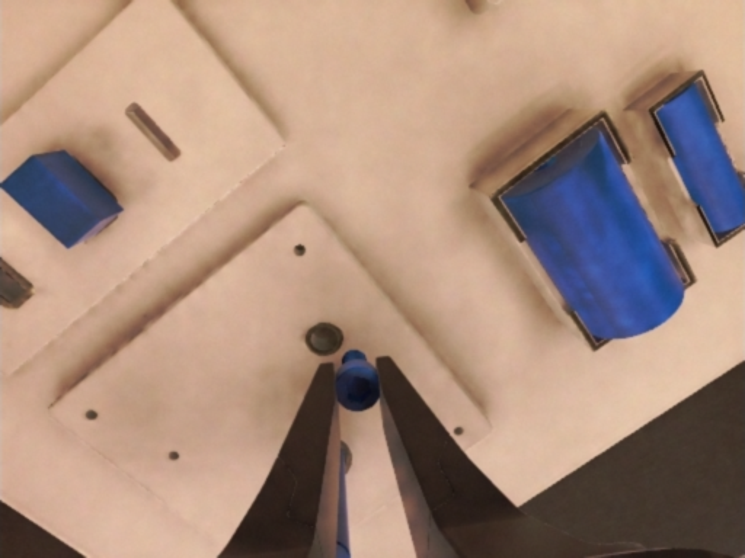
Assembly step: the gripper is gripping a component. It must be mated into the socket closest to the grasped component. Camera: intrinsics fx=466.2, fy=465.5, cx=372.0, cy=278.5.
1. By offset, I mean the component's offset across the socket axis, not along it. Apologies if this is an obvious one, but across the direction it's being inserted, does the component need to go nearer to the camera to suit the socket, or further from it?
nearer
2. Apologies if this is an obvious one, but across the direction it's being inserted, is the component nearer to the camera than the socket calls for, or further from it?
further
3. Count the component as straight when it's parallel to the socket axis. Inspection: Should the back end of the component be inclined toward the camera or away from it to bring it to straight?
The back end should be inclined 14° away from the camera.
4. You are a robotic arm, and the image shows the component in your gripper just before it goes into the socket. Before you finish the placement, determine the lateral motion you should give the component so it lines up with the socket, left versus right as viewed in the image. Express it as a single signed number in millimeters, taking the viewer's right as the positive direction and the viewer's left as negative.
-9 mm
